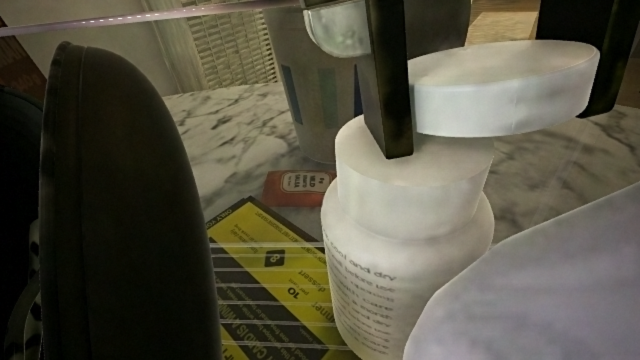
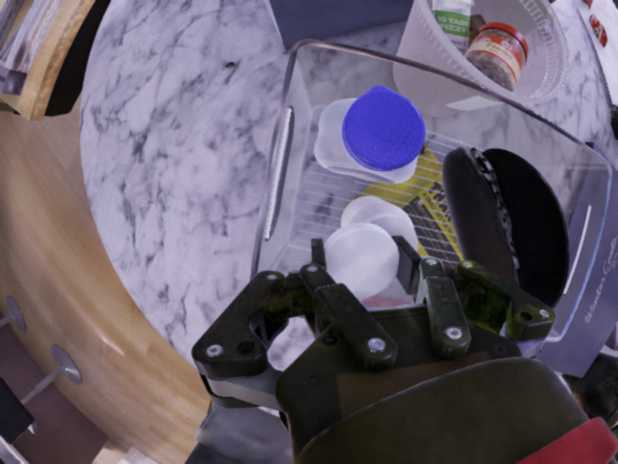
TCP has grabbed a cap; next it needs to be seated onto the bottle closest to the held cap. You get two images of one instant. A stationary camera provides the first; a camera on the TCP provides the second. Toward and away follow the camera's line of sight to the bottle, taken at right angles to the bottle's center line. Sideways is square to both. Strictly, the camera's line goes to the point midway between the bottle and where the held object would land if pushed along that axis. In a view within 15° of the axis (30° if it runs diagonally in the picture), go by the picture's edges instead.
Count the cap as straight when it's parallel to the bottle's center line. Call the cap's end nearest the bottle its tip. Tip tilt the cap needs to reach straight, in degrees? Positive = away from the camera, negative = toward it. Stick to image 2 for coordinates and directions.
+10°

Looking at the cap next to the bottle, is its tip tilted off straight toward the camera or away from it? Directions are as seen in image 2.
Its tip is tilted off toward the camera.

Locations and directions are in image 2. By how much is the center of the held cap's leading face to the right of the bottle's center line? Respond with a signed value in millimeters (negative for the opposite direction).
-19.3

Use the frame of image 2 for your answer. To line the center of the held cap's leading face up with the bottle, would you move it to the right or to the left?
right
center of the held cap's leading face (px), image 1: [475, 103]
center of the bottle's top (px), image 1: [409, 138]
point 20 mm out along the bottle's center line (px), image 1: [417, 63]
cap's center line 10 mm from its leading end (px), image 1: [477, 65]
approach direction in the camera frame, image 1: [0.10, 0.78, 0.61]
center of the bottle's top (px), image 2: [388, 247]
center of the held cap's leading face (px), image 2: [358, 257]
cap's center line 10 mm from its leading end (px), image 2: [361, 265]
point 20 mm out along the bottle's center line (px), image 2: [395, 257]
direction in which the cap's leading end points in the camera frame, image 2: [-0.02, -0.36, 0.93]
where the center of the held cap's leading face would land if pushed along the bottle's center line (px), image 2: [357, 255]
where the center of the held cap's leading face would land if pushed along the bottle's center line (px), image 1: [471, 120]
